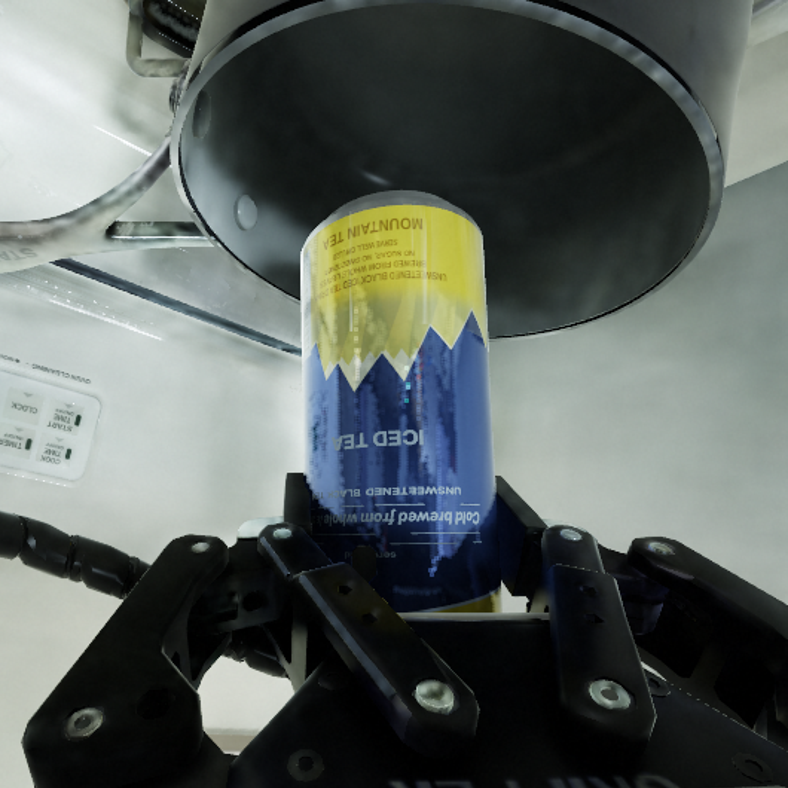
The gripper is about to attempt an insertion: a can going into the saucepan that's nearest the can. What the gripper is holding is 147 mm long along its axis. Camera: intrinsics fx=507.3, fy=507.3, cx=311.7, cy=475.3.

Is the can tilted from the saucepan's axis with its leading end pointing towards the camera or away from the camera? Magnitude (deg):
1° away
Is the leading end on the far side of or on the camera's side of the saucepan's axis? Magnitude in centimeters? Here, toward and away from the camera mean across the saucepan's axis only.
0.80 cm to the camera's side
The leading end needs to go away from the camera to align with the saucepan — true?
yes
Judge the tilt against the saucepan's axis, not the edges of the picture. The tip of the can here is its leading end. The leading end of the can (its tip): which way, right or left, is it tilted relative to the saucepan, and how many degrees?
Left, 13°
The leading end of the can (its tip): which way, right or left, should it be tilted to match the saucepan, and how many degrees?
Right, 13°
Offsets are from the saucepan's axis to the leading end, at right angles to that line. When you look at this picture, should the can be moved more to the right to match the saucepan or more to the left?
right
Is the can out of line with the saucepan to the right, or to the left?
left
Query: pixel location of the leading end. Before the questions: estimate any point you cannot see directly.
[388, 236]
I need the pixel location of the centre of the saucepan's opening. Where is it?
[416, 240]
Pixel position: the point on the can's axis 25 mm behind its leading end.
[391, 310]
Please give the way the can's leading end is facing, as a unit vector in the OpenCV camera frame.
[-0.01, -0.99, 0.11]
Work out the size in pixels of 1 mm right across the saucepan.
3.0
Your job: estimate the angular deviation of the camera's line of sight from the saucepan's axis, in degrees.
59
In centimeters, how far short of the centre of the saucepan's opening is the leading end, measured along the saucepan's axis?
0.54 cm
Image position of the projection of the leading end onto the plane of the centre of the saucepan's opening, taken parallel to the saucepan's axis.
[392, 221]
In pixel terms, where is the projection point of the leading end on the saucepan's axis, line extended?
[413, 255]
